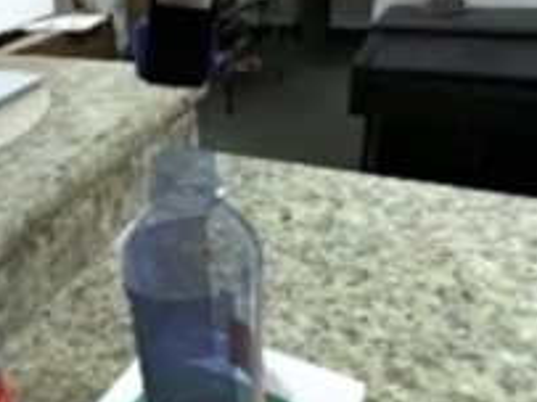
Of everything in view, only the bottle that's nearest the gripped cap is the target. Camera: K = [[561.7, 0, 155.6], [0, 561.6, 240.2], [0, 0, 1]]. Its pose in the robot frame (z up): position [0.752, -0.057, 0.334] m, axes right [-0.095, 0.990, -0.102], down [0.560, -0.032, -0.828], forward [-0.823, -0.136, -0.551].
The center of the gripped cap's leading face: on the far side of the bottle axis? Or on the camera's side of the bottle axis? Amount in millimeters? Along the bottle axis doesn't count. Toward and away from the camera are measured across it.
Can't tell exactly from this view: probably between 6 mm to the far side and 17 mm to the far side. I'd look again from closer, or from another side.
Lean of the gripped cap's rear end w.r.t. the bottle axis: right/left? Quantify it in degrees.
right, 2°
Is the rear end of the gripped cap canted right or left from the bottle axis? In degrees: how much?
right, 2°
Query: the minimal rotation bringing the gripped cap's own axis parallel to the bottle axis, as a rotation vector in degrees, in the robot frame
[2, 4, 0]
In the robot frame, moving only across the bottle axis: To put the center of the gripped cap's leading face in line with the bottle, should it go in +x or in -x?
+x
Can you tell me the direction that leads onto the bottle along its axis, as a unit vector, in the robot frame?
[0.00, 0.00, -1.00]
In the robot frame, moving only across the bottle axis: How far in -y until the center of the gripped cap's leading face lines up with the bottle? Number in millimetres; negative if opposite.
-1
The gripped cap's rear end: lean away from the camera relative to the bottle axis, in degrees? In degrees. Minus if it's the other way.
4
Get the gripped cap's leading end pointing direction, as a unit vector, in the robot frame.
[0.08, -0.03, -1.00]
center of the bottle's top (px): [183, 158]
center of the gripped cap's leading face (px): [176, 72]
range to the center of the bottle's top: 22.4 cm
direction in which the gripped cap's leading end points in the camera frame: [0.07, 0.87, 0.49]
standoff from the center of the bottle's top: 30 mm
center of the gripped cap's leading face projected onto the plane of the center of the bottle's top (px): [182, 145]
